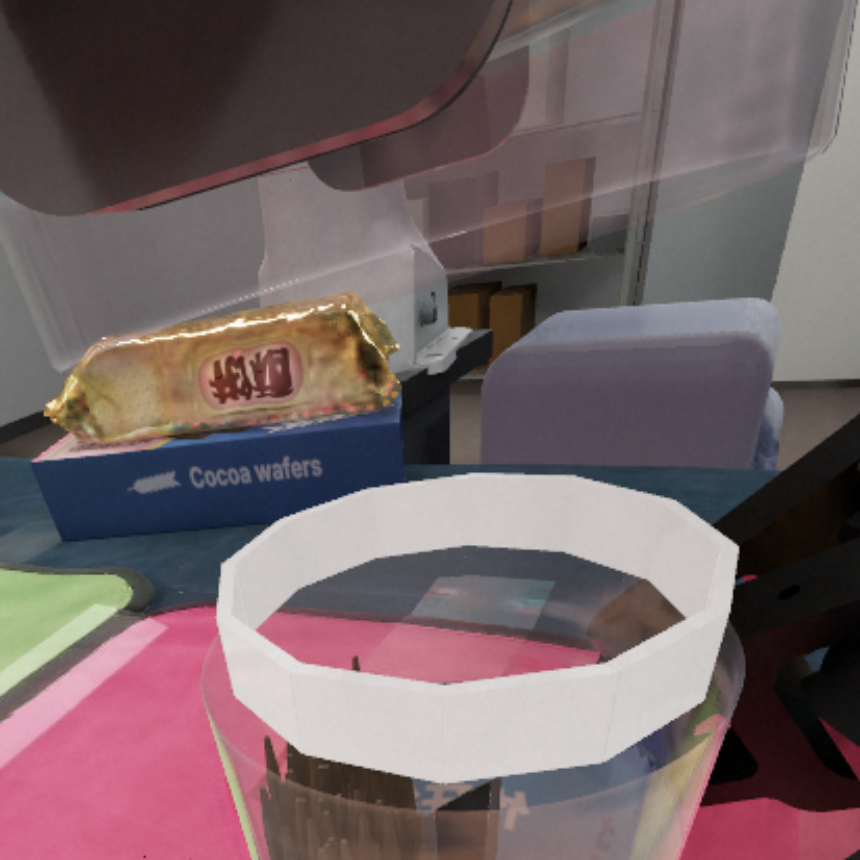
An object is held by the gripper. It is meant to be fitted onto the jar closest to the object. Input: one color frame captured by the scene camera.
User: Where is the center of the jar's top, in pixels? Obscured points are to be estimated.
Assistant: (459, 554)
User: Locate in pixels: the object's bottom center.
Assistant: (399, 266)
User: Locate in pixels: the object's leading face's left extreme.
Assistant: (84, 358)
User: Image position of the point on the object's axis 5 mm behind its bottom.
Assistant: (387, 181)
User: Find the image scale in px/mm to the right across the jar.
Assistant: 10.6
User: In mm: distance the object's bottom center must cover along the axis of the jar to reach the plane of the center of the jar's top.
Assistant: 23 mm
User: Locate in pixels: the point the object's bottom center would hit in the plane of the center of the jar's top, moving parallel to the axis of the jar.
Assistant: (411, 556)
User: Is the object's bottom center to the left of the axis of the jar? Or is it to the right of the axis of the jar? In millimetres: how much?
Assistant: 5 mm left
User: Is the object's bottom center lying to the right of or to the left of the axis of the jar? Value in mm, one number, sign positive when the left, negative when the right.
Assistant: 5
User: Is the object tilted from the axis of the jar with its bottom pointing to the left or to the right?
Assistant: Right
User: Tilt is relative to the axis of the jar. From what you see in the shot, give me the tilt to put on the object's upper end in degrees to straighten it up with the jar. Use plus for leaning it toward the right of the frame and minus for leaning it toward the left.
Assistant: 7°
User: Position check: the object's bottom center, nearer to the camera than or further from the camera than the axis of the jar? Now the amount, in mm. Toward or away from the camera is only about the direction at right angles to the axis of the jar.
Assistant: 0 mm
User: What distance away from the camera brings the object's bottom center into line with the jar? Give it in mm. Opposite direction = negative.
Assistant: 0
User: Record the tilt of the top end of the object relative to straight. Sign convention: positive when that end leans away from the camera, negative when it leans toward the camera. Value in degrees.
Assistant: 2°
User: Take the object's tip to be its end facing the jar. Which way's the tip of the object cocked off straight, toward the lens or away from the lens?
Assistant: Toward
